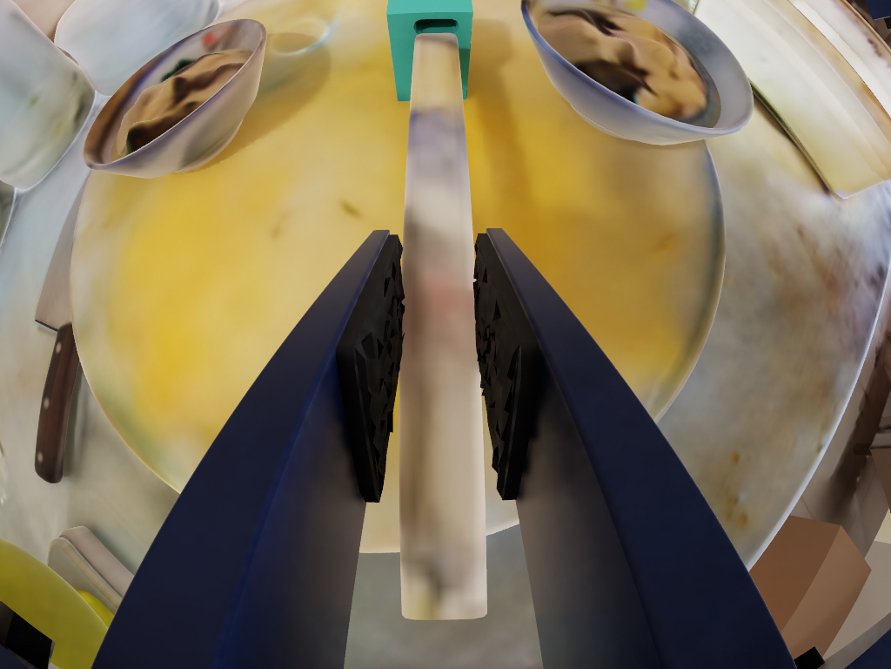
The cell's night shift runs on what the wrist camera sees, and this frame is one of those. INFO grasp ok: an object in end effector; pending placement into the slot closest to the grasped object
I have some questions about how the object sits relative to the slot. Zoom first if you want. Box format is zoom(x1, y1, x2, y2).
zoom(320, 0, 520, 200)
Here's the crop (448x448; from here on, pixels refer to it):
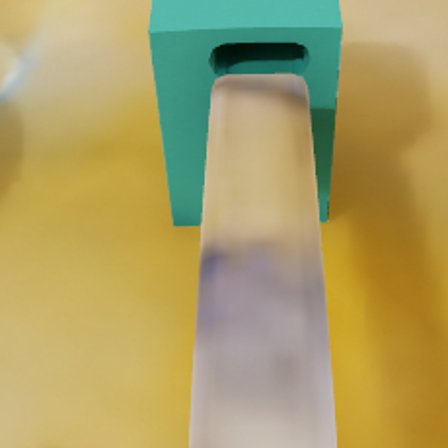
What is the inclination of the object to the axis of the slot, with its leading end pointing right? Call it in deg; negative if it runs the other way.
+1
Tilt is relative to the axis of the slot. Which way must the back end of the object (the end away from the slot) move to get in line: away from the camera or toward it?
Away from the camera
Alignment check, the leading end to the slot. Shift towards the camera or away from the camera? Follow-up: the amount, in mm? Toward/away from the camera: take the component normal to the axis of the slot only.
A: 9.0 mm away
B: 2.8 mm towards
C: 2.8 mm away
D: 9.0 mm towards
C
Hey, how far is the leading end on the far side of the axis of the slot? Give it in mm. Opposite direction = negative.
-2.8
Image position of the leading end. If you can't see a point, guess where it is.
(259, 88)
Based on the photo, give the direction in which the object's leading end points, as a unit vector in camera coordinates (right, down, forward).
[-0.02, -0.94, 0.34]
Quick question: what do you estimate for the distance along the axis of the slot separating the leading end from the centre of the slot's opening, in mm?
14.6
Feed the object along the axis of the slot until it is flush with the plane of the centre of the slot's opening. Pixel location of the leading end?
(258, 49)
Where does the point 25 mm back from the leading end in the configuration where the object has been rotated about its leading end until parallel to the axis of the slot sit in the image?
(262, 168)
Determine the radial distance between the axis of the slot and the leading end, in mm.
2.8
